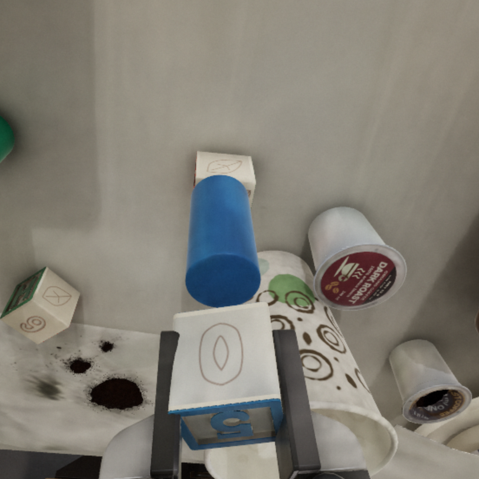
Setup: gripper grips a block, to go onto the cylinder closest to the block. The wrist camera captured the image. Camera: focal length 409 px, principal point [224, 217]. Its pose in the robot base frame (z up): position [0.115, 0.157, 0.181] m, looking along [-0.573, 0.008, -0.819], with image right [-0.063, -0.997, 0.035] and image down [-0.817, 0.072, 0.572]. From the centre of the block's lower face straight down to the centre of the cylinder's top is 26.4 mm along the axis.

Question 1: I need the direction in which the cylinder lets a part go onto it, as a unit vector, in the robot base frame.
[0.00, 0.00, -1.00]
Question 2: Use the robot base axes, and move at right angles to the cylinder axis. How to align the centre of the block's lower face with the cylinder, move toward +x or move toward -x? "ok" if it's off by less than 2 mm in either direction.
-x
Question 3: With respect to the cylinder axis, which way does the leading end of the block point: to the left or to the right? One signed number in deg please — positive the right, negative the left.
0
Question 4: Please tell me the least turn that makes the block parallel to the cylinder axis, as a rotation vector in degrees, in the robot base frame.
[0, 9, 0]
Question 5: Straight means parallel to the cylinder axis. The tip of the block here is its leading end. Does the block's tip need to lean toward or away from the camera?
It needs to lean away from the camera.
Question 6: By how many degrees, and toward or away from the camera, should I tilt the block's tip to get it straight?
9 degrees, away from the camera.
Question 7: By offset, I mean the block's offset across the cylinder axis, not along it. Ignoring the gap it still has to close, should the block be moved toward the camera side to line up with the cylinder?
No
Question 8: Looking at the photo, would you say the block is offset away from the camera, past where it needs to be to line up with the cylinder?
No
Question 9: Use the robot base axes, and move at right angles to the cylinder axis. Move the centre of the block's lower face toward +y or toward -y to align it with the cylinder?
+y
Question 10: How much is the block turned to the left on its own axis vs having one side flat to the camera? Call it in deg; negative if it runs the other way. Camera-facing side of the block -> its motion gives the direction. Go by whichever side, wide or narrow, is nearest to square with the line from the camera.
8
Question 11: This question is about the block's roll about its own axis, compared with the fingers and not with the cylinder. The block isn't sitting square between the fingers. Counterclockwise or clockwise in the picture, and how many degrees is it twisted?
Counterclockwise, 12°
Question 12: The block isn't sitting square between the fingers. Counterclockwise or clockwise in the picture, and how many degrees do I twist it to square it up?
Clockwise, 12°
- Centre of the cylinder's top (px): [223, 282]
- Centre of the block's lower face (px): [227, 332]
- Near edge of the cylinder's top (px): [221, 253]
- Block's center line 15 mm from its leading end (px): [229, 377]
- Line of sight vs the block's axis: 59°
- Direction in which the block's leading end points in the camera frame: [-0.04, -0.69, 0.72]
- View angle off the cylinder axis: 44°
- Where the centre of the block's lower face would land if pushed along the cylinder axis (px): [224, 276]
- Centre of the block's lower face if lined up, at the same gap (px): [225, 338]
